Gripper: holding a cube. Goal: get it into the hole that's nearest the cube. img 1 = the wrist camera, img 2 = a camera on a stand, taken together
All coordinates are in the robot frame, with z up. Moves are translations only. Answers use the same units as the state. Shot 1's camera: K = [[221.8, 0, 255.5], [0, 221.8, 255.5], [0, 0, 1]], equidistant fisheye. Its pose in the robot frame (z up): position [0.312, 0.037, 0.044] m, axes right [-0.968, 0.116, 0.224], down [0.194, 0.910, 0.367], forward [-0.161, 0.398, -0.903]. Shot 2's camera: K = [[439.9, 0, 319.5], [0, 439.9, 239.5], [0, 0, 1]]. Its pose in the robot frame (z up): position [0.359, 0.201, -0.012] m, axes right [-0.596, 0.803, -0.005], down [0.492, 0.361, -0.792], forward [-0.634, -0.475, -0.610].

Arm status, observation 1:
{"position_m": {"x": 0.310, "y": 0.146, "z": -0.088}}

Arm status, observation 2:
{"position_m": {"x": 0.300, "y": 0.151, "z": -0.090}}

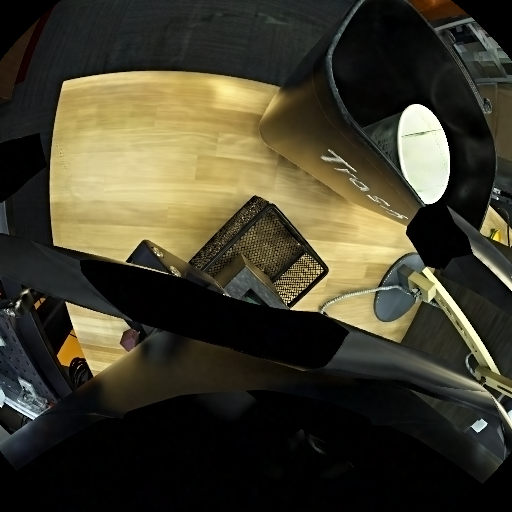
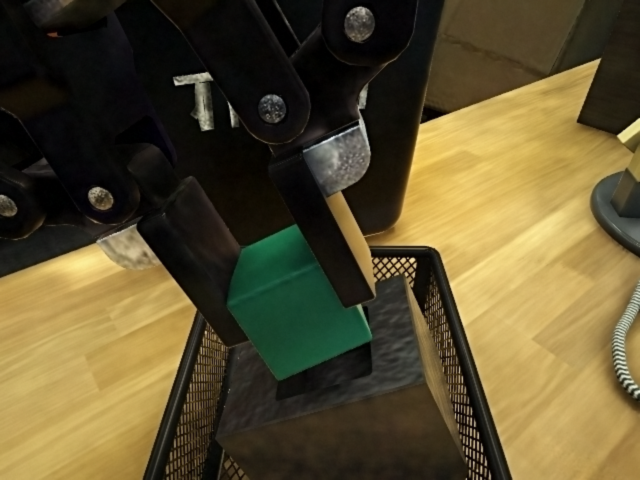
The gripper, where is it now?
{"x": 0.300, "y": 0.151, "z": -0.090}
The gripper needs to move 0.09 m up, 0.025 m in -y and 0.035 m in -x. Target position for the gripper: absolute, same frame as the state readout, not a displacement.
{"x": 0.265, "y": 0.126, "z": 0.000}
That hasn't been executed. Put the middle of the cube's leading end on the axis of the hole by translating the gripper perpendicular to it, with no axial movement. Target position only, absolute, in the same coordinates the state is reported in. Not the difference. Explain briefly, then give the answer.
Now at {"x": 0.300, "y": 0.151, "z": -0.090}
Move by {"x": -0.001, "y": -0.004, "z": -0.002}
x: 0.300 - 0.001 = 0.299
y: 0.151 - 0.004 = 0.147
z: -0.090 - 0.002 = -0.092
=> {"x": 0.299, "y": 0.147, "z": -0.092}
